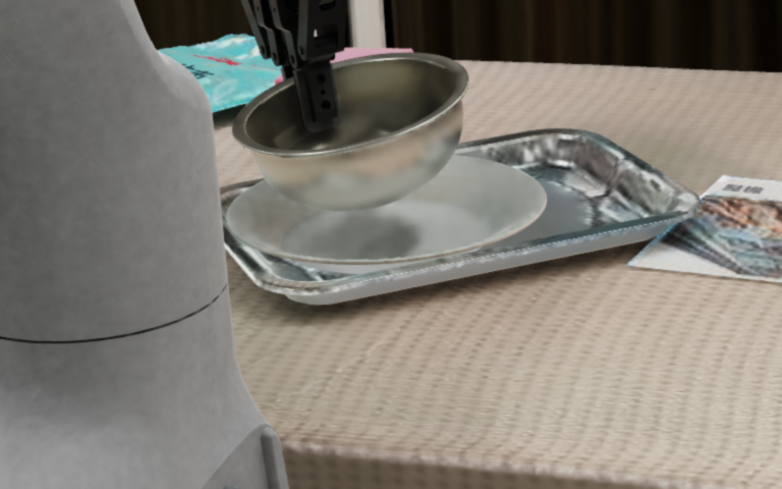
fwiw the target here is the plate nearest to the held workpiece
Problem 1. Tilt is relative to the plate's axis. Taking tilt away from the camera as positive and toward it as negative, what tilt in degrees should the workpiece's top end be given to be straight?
+4°
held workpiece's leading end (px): [370, 186]
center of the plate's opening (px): [384, 203]
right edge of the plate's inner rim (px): [538, 192]
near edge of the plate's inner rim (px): [389, 257]
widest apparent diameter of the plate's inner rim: 304 px
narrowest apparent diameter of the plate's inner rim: 102 px
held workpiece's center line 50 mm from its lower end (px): [351, 106]
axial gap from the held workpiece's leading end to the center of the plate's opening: 10 mm
